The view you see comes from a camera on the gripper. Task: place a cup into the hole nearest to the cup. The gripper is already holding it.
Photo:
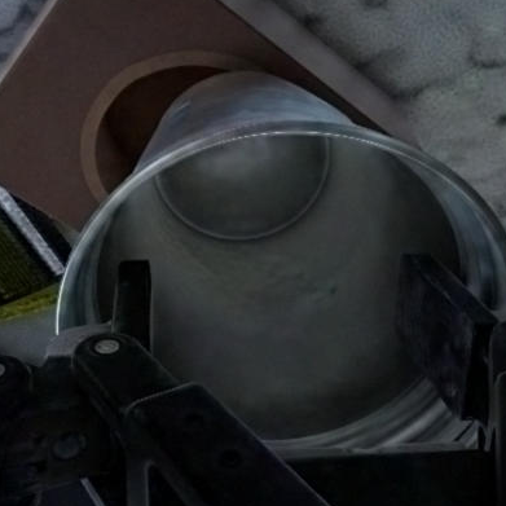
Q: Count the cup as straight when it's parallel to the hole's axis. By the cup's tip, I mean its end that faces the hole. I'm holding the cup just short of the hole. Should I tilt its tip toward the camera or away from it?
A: Toward the camera.

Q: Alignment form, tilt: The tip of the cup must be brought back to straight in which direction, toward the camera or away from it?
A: The tip must be brought back 11° toward the camera.

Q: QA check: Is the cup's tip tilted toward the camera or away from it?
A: The tip is tilted 11° away from the camera.

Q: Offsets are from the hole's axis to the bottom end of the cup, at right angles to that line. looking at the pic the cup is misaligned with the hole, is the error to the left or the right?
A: to the right

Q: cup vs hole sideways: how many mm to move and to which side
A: 17.9 mm, left

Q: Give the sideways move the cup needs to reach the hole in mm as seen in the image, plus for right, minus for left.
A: -17.9 mm

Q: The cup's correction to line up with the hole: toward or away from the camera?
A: Away
